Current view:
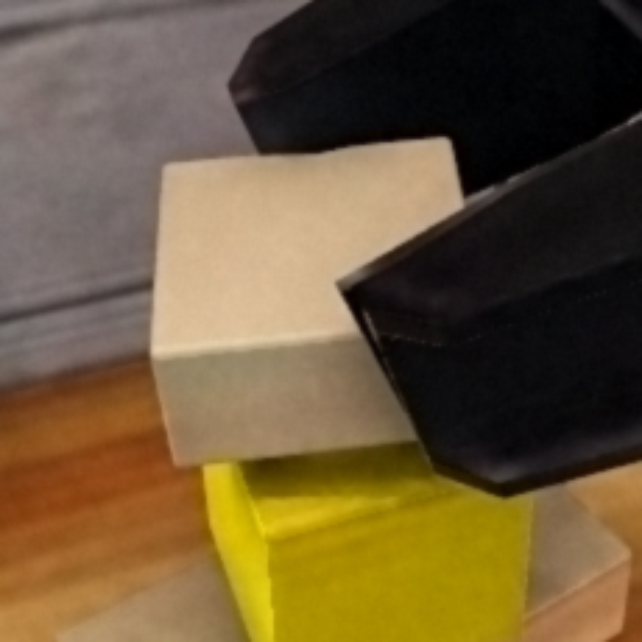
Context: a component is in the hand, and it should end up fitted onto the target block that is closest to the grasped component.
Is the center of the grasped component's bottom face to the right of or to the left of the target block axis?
Left
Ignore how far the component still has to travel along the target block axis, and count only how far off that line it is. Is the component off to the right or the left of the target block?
It's off to the left.
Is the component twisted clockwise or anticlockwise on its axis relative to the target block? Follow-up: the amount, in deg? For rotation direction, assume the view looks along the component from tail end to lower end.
Clockwise, 15°
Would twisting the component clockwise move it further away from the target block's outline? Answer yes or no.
Yes
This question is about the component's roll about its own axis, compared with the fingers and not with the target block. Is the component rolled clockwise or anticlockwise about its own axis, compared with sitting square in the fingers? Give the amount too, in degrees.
Clockwise, 14°
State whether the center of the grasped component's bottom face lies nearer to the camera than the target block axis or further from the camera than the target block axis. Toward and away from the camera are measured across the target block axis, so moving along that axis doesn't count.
Further
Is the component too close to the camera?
No.
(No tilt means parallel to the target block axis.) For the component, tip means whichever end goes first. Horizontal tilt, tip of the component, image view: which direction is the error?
Right
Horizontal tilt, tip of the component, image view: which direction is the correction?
Left
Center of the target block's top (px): (355, 395)
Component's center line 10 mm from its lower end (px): (317, 268)
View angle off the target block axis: 47°
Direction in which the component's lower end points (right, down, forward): [0.02, 0.79, 0.62]
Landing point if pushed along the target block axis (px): (329, 389)
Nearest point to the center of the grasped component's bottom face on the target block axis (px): (354, 354)
